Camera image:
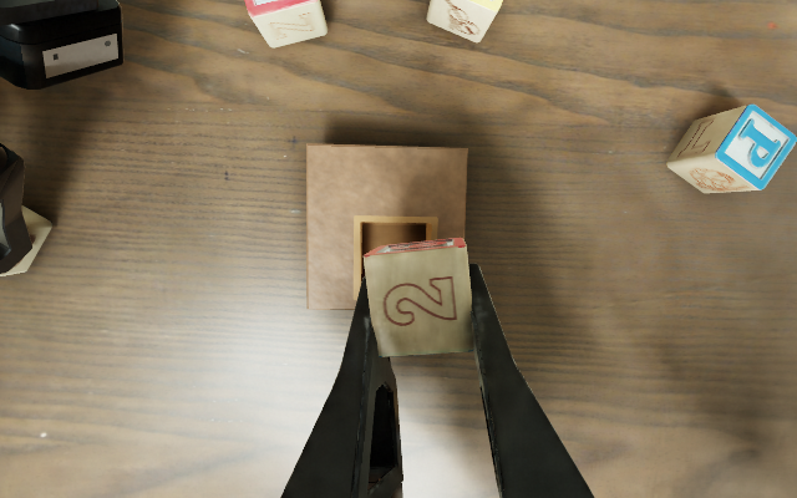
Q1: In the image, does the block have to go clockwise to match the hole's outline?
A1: Yes.
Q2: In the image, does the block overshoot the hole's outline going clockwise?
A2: No.
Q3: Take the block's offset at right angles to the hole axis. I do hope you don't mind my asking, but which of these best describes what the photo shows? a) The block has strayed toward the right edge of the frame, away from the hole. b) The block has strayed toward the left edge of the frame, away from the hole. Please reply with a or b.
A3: a
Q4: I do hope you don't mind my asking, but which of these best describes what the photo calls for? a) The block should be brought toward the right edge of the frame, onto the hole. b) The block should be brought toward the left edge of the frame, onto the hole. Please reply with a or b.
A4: b
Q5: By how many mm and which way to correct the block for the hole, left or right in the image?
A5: 9 mm left
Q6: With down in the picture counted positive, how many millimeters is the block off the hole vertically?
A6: 5 mm
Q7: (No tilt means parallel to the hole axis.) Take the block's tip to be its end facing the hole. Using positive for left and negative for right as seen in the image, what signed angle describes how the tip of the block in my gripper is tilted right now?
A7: -10°
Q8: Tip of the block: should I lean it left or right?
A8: Left.
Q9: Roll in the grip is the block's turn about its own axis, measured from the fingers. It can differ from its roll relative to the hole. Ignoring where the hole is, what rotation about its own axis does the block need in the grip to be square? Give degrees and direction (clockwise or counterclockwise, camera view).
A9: 2° counterclockwise
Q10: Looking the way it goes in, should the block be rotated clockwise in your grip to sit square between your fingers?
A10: No
